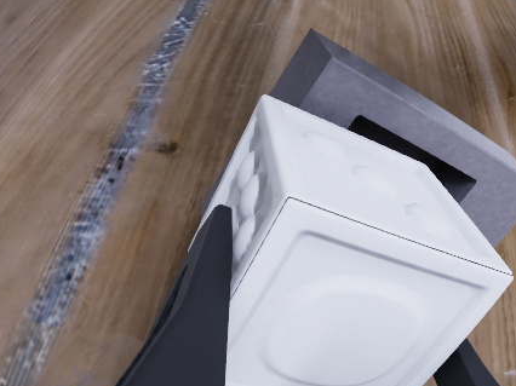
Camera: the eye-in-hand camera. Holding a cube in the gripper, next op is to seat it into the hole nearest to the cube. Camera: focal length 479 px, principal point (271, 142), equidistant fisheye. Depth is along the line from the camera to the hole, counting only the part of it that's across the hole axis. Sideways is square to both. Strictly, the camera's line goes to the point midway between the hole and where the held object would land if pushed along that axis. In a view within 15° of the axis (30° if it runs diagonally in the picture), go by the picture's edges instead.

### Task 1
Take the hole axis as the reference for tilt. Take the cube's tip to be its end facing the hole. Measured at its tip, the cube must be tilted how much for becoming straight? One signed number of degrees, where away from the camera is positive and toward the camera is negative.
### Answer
-6°
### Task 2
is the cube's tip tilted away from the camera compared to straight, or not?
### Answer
yes
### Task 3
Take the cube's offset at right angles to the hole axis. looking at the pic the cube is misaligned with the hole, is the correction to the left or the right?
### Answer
to the right
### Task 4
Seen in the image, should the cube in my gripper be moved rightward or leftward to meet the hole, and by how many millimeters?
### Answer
Rightward, 18.7 mm
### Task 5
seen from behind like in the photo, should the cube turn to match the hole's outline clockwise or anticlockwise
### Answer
clockwise
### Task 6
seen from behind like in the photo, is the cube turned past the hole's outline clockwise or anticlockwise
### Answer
anticlockwise
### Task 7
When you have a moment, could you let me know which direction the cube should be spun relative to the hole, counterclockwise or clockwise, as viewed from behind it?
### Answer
Clockwise
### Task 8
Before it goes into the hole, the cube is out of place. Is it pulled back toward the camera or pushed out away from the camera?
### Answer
Pulled back
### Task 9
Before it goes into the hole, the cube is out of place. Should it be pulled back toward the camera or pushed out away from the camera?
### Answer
Pushed out
